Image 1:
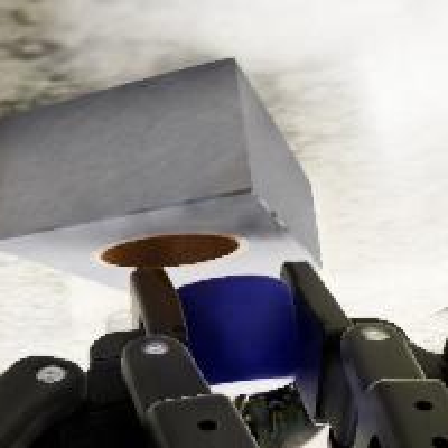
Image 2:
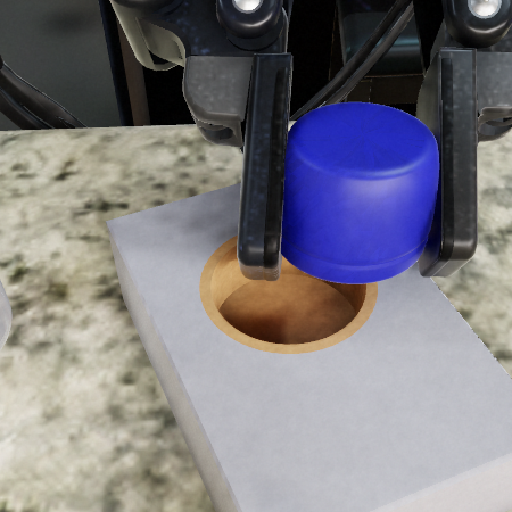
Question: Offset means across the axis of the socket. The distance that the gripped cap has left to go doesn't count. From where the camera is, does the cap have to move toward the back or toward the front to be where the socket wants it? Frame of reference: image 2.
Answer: front
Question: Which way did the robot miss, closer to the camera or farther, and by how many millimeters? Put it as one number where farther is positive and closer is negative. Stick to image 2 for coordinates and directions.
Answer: +3.6 mm
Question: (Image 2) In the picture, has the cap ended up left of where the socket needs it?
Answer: No
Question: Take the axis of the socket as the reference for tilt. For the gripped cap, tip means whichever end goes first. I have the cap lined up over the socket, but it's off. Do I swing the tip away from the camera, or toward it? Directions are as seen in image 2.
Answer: Away from the camera.
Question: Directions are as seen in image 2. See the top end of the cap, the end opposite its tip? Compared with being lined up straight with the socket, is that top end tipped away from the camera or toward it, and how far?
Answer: Away from the camera, 4.4 degrees.
